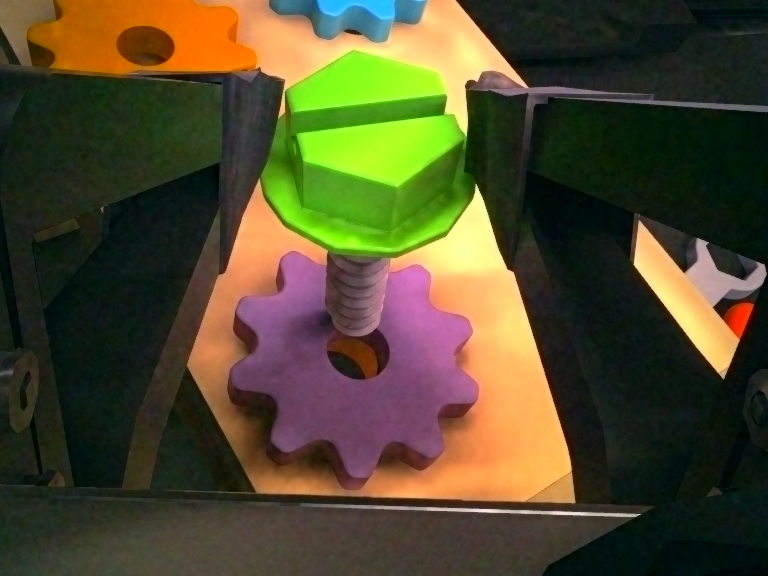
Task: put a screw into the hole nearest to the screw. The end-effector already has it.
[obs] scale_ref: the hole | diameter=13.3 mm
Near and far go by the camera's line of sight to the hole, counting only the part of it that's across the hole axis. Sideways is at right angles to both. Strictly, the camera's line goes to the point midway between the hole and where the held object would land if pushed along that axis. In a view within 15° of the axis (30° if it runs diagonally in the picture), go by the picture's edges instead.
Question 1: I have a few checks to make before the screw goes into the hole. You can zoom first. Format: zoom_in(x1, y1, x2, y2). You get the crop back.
zoom_in(240, 180, 500, 440)
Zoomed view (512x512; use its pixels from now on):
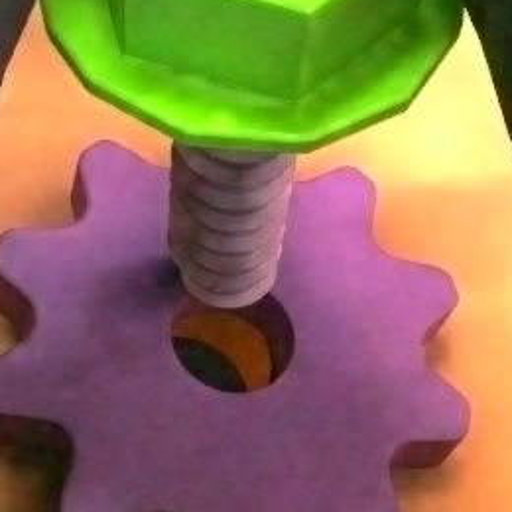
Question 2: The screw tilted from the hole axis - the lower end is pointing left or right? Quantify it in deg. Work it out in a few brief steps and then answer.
Lower end at (227, 264)
30 mm back along its center line: (245, 101)
If it were straight, that would be at (291, 110)
The difference has a component of 45.6 px left
At about 11.04 px/mm, that's 45.6 / 11.04 = 4.1 mm
Its upper end leans asin(4.1 / 30) = 8° that way, so its lower end points right
Answer: right, 8°
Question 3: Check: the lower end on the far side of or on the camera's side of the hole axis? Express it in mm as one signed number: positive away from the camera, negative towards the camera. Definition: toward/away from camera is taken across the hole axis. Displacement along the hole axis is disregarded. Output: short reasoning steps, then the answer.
Lower end at (227, 264), hole at (233, 334)
Gap along the axis ≈ 2.2 mm
Pushed straight in, it lands at (223, 274)
Its miss has a component of 50.9 px away from the camera
Scale that way ≈ 8.18 px/mm
Offset = 50.9 / 8.18 = 6.2 mm
Answer: 6.2
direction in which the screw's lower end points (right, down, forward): [-0.09, 0.52, 0.85]
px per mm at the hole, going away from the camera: 8.4
